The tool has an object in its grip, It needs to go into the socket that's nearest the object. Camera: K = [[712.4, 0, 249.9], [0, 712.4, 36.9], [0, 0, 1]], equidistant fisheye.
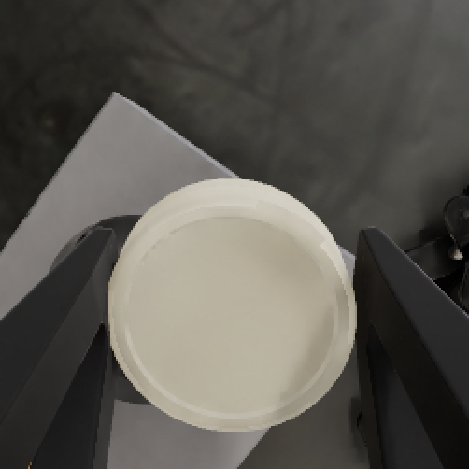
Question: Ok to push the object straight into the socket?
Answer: No. Shift the object 20.2 mm left and 11.1 mm down in the image. Then slide it straight in.

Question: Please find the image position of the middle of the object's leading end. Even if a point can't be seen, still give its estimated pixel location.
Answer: (232, 287)

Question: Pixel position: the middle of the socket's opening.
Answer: (140, 312)

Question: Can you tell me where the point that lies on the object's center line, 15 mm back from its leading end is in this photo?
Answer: (231, 306)

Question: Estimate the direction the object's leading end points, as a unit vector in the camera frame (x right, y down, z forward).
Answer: [-0.01, 0.15, 0.99]

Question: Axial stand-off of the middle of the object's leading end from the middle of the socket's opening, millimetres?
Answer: Unclear when looking along the axis: roughly 18 to 34 mm. A side view would settle it.

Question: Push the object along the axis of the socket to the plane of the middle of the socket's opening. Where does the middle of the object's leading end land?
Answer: (234, 264)

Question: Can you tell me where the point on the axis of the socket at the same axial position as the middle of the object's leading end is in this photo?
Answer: (120, 343)
